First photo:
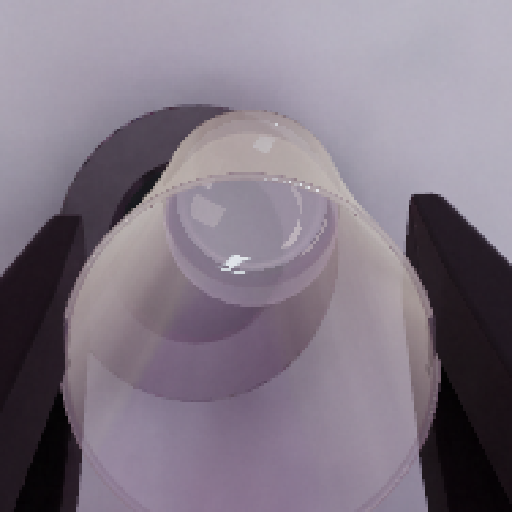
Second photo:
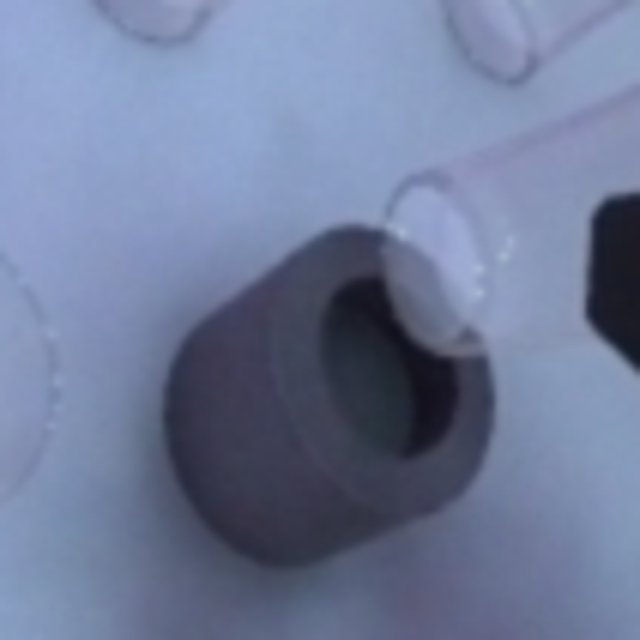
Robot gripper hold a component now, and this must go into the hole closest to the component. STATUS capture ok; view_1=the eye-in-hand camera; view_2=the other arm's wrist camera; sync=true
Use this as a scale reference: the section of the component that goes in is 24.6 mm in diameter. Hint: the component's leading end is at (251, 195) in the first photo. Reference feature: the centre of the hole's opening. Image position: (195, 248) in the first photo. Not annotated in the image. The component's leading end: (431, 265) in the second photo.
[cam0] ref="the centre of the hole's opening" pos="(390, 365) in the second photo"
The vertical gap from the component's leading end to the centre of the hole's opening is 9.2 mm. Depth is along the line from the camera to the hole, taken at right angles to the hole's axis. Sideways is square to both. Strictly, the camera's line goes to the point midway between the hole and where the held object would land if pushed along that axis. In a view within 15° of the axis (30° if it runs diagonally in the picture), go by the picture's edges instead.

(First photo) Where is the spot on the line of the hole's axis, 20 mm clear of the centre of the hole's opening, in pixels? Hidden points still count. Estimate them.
(185, 251)
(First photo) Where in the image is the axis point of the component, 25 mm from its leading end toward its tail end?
(249, 254)
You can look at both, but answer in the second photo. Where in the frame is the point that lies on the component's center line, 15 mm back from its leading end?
(516, 246)
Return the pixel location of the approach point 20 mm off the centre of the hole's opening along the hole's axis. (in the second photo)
(483, 308)
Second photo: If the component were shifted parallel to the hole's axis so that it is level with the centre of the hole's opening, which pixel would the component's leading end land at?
(392, 292)
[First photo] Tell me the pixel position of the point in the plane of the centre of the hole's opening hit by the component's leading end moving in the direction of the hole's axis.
(252, 196)
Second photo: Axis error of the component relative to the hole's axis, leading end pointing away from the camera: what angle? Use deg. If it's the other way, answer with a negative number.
-3
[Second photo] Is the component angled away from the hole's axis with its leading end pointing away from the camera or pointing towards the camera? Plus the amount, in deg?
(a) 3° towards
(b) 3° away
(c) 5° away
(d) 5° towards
a
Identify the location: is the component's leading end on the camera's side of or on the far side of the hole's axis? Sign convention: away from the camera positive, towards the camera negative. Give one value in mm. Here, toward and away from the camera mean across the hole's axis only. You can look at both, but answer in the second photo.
7.0
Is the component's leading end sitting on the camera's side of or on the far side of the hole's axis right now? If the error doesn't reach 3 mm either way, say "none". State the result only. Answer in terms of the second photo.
far side
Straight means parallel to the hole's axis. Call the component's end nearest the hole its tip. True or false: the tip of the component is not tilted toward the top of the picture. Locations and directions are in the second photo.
False
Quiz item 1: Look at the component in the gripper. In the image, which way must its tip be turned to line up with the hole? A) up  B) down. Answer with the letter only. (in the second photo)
B
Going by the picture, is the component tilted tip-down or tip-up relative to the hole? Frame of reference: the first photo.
tip-up
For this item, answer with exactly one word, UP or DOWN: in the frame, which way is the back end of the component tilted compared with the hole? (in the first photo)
DOWN
